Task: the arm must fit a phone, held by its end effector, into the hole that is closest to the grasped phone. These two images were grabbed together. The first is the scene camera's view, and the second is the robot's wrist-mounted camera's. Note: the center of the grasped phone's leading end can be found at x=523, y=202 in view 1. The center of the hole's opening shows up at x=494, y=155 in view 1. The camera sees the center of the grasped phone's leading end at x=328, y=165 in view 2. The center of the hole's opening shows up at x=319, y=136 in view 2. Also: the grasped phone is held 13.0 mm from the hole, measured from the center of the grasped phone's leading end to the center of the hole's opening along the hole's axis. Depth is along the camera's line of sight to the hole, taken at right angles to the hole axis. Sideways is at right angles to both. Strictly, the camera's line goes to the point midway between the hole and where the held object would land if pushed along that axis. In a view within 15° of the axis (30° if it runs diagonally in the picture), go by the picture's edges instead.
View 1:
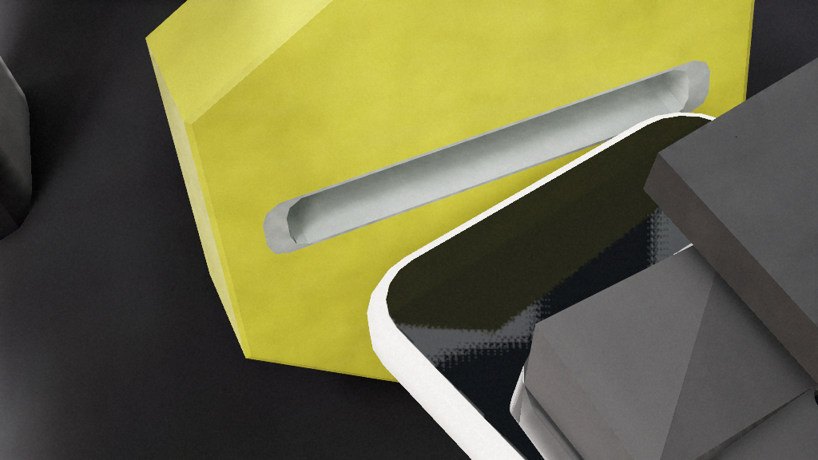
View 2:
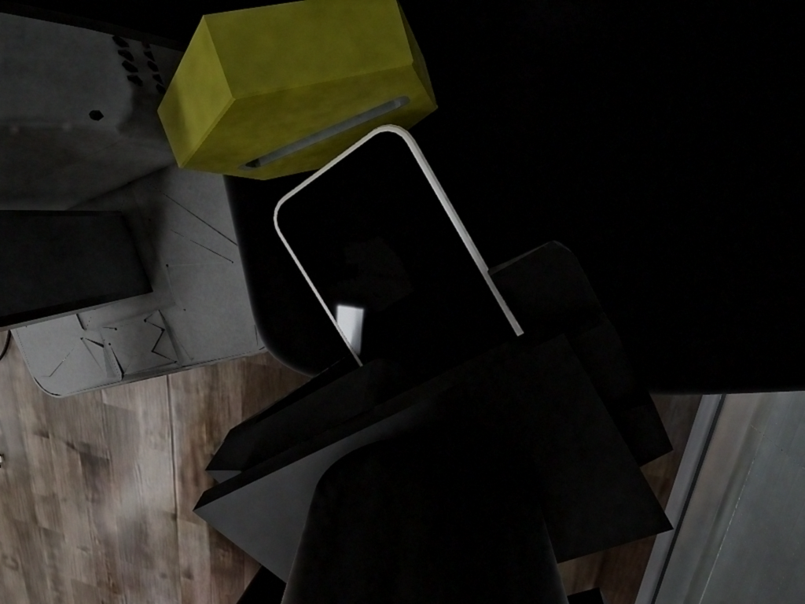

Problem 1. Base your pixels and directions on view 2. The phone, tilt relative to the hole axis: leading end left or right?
Left

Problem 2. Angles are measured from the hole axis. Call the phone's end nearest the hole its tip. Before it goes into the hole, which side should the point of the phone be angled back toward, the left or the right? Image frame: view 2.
It should be angled back toward the right.

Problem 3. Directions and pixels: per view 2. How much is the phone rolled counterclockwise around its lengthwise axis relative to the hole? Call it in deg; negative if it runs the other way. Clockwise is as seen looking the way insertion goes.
-1

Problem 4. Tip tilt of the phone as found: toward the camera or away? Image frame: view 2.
As found, the tip is tilted 5° away from the camera.

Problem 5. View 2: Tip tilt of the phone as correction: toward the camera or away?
As correction, the tip should be tilted 5° toward the camera.
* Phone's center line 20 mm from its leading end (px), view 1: x=597, y=267
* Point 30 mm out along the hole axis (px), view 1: x=566, y=265
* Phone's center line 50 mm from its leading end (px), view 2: x=383, y=257
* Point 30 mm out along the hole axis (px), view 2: x=340, y=200
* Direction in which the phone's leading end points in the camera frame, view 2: [-0.51, -0.86, -0.08]
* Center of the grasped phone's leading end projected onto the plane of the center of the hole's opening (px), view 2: x=319, y=136
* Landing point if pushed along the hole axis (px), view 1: x=493, y=156

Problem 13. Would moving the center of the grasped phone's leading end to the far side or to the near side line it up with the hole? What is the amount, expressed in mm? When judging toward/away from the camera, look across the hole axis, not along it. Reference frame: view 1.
0 mm
